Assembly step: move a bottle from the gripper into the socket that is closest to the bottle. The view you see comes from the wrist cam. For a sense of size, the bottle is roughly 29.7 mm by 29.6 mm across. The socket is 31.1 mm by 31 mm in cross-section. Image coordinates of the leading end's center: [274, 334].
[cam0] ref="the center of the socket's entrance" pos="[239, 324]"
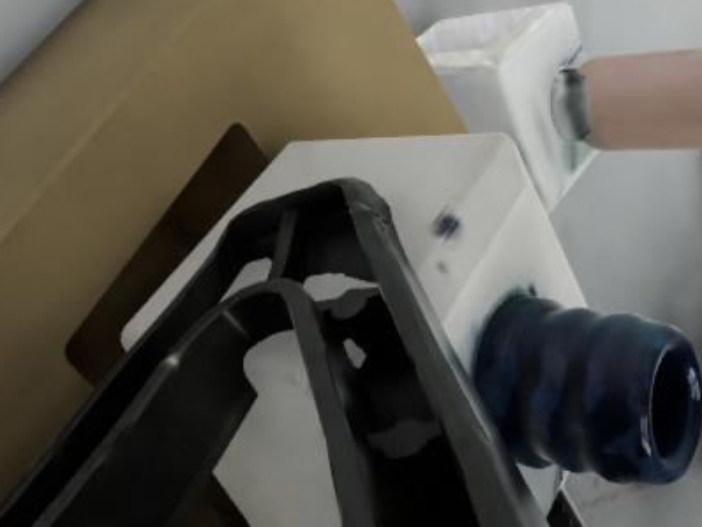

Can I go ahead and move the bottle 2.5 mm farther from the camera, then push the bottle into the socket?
No. That move goes the wrong way. Turn the bottle 7° counterclockwise, as seen from its tail end. Shift the bottle 2.5 mm closer to the camera. Then slide it straight in.
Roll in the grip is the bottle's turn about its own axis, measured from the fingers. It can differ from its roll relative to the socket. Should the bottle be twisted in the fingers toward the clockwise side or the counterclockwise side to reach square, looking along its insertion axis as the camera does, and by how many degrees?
the counterclockwise side, 7 degrees
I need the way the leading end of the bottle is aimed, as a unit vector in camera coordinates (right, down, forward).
[-0.68, 0.06, 0.73]
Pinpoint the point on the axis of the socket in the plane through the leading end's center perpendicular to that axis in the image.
[259, 327]
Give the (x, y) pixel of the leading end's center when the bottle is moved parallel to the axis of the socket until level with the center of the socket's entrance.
[254, 331]
